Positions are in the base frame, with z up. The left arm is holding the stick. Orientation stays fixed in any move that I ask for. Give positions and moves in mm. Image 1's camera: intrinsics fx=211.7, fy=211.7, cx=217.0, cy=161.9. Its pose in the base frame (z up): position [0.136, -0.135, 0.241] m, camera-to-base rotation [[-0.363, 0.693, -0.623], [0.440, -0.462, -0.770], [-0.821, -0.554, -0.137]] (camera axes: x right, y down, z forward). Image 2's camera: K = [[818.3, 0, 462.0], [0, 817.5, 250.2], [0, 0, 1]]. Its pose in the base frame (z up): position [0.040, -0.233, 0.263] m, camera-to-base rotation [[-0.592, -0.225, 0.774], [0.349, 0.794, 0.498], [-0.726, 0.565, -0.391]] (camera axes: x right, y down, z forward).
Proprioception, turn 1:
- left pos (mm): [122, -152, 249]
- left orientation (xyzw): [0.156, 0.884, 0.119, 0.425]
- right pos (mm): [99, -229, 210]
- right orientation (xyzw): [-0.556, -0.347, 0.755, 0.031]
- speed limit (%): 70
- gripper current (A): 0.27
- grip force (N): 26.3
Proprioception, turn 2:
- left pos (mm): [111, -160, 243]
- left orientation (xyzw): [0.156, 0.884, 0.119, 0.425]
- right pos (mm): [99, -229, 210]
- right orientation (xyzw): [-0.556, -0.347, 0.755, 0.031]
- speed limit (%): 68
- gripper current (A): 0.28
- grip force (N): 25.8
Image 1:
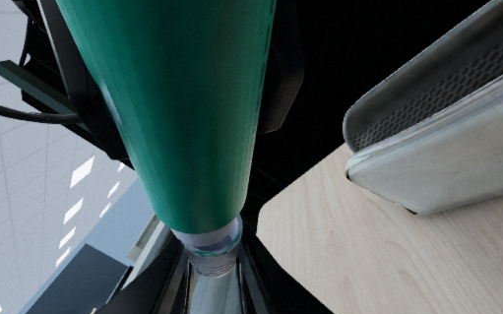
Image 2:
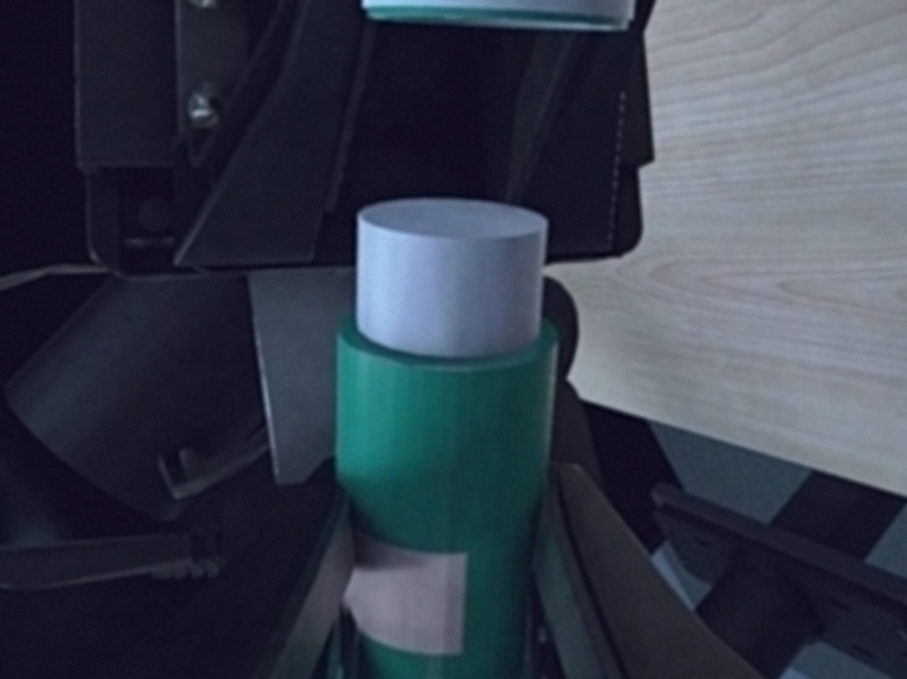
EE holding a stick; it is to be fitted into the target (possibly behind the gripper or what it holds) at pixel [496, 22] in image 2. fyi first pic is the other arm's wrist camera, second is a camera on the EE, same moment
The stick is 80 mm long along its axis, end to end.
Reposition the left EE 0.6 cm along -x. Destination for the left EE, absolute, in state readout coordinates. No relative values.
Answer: [105, -160, 243]
